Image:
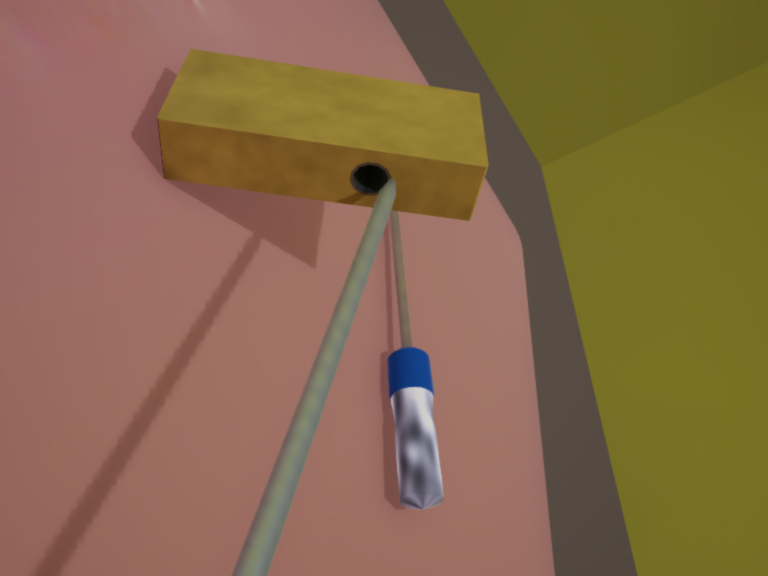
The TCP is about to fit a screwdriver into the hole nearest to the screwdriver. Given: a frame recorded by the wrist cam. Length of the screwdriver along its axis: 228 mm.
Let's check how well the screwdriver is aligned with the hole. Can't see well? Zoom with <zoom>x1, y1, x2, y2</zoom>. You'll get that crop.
<zoom>350, 110, 490, 250</zoom>
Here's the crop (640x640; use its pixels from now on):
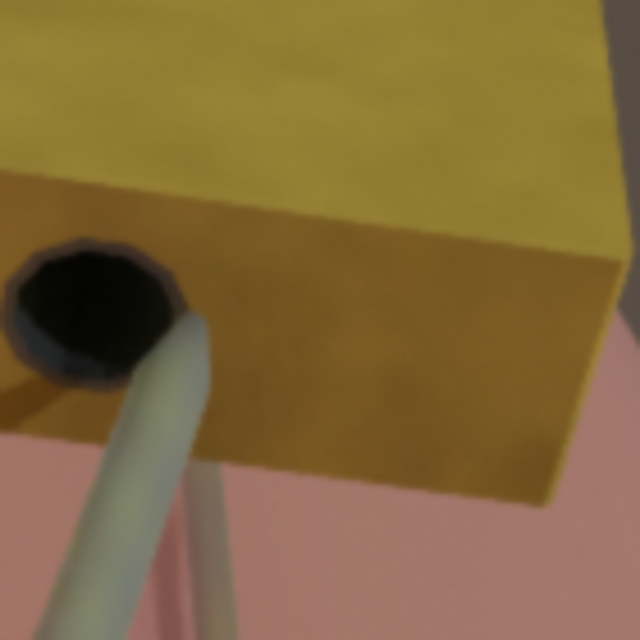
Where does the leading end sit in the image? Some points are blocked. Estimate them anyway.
(192, 325)
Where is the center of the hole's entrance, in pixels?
(93, 317)
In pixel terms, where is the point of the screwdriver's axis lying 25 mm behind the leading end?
(112, 546)
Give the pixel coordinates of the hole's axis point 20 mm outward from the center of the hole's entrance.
(76, 551)
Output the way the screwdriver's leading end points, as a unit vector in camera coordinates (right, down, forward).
[0.17, -0.57, 0.81]
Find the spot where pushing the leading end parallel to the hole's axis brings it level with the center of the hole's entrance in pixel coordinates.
(193, 299)
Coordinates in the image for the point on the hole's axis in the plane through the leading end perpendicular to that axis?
(91, 342)
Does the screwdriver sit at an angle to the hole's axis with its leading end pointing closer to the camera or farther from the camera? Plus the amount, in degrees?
Farther, 11°
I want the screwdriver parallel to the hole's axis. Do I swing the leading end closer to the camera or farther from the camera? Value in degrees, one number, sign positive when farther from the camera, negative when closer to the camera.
-11
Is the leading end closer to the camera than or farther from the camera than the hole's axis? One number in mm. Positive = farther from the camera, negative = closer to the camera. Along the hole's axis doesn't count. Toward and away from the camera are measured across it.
-1.6
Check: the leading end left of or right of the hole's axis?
Right
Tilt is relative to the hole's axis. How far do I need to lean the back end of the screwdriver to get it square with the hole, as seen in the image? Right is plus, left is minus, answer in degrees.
8°
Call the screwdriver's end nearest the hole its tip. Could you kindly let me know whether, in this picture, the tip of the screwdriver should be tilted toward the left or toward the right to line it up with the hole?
The tip should be tilted toward the left.
